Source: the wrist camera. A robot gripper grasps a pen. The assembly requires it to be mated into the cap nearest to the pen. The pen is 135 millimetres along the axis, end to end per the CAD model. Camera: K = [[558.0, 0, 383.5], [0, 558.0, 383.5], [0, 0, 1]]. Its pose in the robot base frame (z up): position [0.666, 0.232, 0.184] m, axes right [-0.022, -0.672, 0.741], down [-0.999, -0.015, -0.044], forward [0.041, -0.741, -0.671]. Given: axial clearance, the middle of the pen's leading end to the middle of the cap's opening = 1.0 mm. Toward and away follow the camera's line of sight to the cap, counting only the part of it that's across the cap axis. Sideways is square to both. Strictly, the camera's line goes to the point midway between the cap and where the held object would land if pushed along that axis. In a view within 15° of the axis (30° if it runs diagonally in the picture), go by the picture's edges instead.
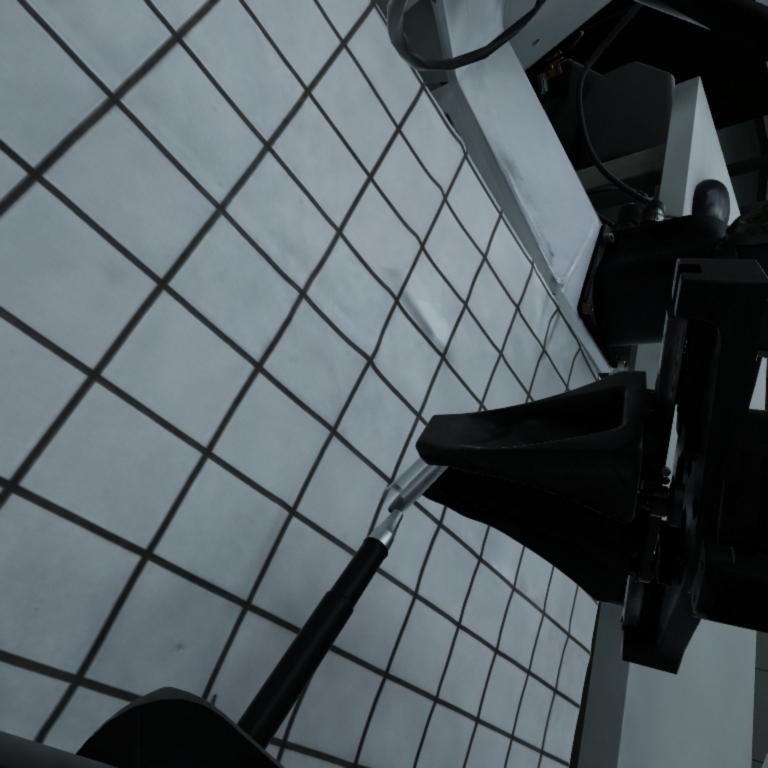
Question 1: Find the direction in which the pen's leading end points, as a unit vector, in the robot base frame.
[0.54, -0.83, -0.10]
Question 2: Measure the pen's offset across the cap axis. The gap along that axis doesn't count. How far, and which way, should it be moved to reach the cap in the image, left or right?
3.7 mm left
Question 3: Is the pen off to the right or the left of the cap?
It's off to the right.
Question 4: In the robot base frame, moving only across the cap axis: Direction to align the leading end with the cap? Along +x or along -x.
+x
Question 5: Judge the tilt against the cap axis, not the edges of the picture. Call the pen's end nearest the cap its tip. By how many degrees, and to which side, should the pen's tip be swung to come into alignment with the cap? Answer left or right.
9 degrees, right
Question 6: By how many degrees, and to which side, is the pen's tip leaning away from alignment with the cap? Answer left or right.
9 degrees, left
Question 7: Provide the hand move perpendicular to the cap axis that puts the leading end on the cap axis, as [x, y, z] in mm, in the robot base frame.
[3.3, 1.6, -1.3]
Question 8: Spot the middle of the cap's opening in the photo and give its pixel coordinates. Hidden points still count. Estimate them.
[394, 501]
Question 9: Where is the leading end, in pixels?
[398, 512]
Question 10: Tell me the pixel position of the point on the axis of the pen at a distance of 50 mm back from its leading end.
[312, 642]
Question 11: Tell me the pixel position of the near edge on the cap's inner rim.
[399, 495]
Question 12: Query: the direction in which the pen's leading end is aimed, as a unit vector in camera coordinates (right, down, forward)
[0.47, -0.52, 0.71]
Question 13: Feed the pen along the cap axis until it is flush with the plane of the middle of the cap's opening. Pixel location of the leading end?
[400, 511]
